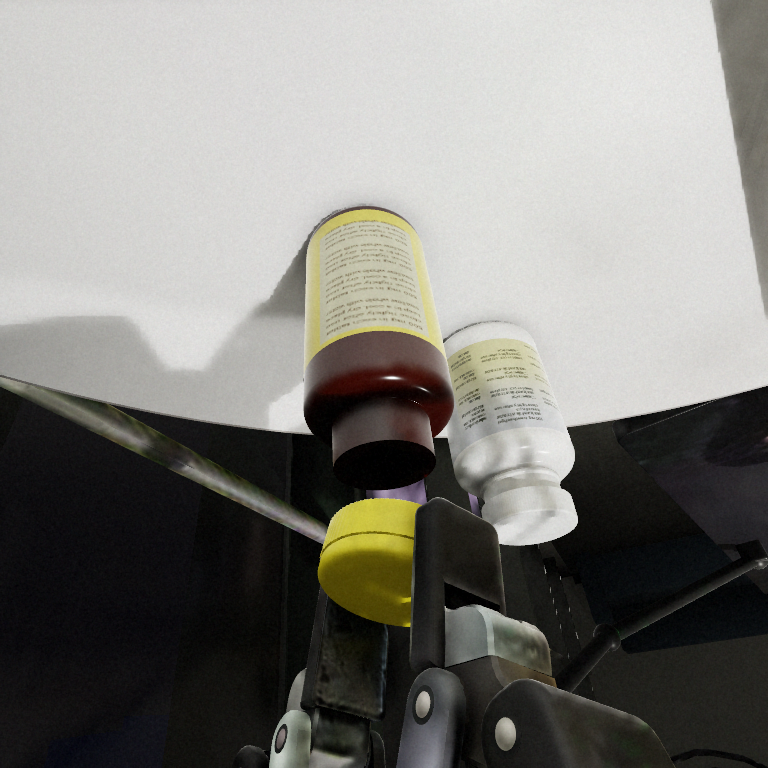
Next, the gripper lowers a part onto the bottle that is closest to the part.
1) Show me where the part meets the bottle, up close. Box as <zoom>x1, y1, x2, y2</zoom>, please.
<zoom>260, 370, 520, 630</zoom>
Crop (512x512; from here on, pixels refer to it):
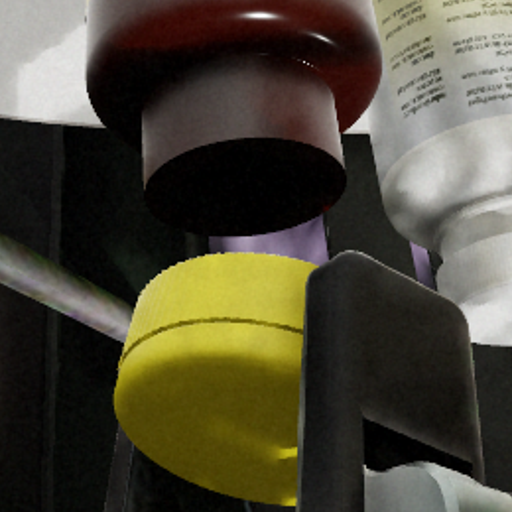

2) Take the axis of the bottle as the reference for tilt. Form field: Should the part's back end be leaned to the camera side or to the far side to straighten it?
The back end should be leaned 13° to the far side.

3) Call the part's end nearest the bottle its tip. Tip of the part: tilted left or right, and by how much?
Right by 14°

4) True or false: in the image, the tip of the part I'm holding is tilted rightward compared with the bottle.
True

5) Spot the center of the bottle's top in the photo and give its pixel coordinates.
[245, 191]

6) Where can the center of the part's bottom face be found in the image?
[272, 340]

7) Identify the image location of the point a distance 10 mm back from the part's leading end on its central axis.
[261, 405]

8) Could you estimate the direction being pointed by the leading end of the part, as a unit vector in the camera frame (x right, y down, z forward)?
[0.17, -0.63, 0.76]

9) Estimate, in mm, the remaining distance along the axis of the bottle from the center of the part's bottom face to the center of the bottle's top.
24 mm

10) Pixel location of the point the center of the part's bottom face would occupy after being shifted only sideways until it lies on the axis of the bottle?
[259, 342]

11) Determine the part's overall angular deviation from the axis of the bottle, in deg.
19°
